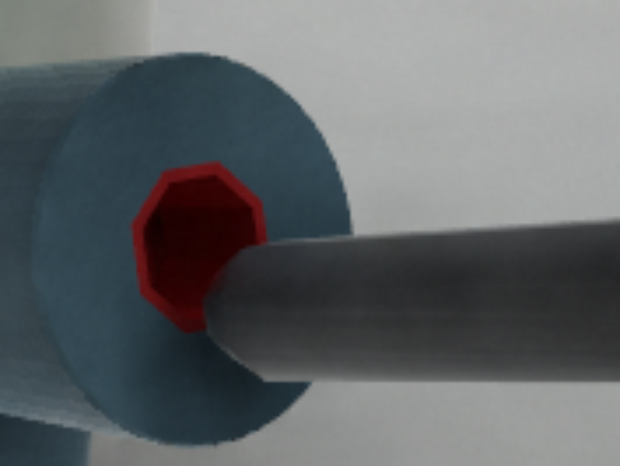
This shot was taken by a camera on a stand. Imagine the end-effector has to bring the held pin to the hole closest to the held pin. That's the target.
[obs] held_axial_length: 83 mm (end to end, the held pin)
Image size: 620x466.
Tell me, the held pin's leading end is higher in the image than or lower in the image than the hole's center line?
Lower
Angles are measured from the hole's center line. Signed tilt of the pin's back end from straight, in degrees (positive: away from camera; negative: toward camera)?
+7°
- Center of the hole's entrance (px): (202, 246)
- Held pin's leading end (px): (231, 310)
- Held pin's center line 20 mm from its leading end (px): (462, 303)
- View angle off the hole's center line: 33 degrees
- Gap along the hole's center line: 0.004 m
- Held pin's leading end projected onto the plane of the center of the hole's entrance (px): (196, 307)
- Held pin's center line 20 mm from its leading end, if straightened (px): (430, 329)
